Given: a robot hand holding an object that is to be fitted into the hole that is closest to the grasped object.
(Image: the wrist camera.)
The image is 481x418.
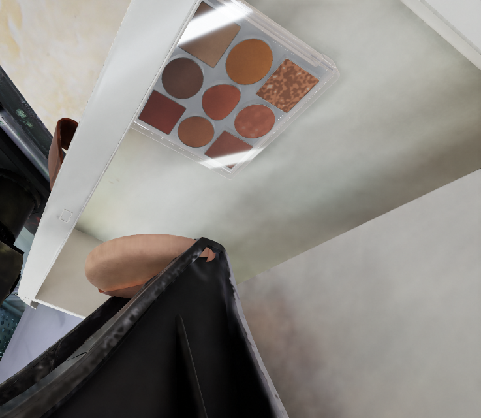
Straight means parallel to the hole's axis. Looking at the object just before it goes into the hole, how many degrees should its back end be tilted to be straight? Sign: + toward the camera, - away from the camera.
+8°
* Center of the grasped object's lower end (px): (155, 262)
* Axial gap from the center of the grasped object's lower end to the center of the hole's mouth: 10.6 mm
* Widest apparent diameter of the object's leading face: 135 px
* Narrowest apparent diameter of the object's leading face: 53 px
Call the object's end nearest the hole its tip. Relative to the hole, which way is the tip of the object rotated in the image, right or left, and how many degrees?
Left, 10 degrees
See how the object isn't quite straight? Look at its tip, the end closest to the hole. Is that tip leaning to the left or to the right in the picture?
Left
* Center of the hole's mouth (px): (159, 256)
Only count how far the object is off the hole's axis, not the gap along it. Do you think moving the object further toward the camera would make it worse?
Yes
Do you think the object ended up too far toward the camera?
Yes
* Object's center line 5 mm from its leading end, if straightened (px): (153, 272)
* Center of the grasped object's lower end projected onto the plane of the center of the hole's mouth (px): (159, 242)
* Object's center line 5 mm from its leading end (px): (155, 273)
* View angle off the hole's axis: 58°
